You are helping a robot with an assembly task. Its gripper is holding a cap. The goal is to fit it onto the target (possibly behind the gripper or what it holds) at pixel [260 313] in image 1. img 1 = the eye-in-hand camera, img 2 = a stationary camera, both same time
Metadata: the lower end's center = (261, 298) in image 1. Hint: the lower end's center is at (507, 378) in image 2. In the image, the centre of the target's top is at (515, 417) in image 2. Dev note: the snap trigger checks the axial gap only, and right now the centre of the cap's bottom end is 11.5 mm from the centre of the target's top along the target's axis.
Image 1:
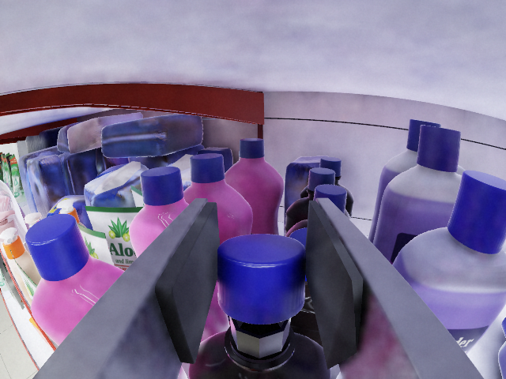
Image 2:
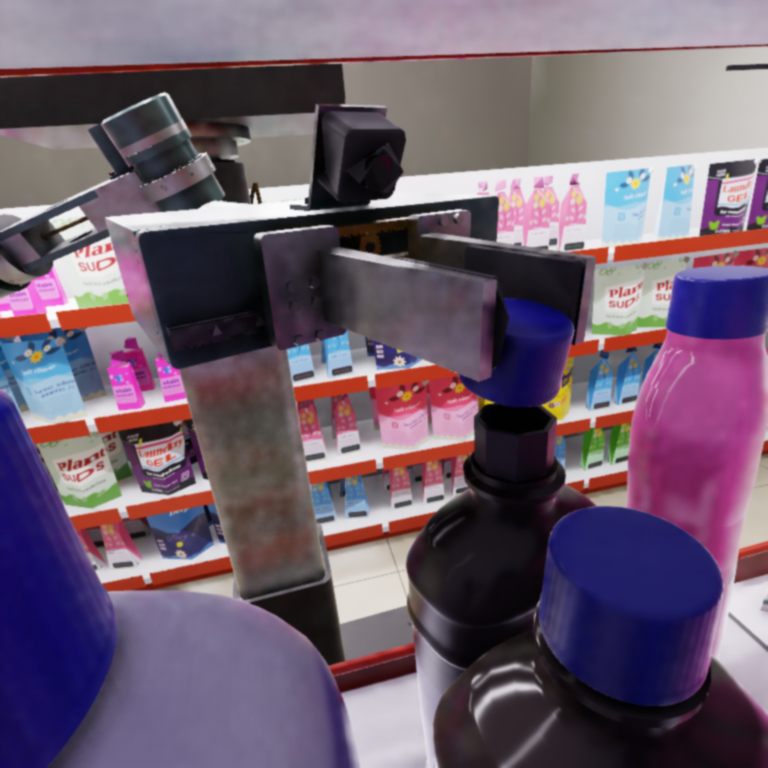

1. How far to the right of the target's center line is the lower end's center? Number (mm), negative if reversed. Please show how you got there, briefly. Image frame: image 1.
Lower end at (261, 298), target at (260, 313)
Gap along the axis ≈ 11.5 mm
Pushed straight on, it lands at (261, 319)
Its miss has a component of 0.7 px right
Scale that way ≈ 2.74 px/mm
Offset = 0.7 / 2.74 = 0.3 mm
Answer: 0.3
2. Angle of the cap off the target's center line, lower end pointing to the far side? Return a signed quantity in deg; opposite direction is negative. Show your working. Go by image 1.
Lower end at (261, 298)
10 mm back along its center line: (261, 272)
If it were straight, that would be at (261, 276)
The difference has a component of 4.6 px to the far side
At about 2.04 px/mm, that's 4.6 / 2.04 = 2.3 mm
Its top leans asin(2.3 / 10) = 13° that way, so its lower end points to the near side
Answer: -13
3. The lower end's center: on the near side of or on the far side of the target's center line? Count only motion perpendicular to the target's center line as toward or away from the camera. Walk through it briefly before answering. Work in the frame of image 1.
Image 1: lower end at (261, 298), target at (260, 313)
Image 2: lower end at (507, 378), target at (515, 417)
Let g be the gap along the axis, d the offset away from image 1's camera, and s the offset to the right in image 1
s ≈ 0.3 mm
In image 1 it looks 5.1 mm out along the axis: 0.64 g + 0.77 d = 5.1
In image 2 it looks 11.1 mm out along the axis: 0.89 g - 0.29 d - 0.35 s = 11.1
Solving: g = 11.6 mm, d = -3.0 mm
Answer: near side
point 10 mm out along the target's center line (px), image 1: (260, 295)
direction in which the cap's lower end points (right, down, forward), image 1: [0.01, 0.99, 0.12]
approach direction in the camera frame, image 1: [0.01, 0.94, 0.34]
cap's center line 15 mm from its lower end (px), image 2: (518, 330)
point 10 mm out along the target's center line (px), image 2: (516, 385)
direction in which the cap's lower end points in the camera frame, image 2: [-0.05, 0.83, 0.55]
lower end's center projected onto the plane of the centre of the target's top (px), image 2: (506, 414)
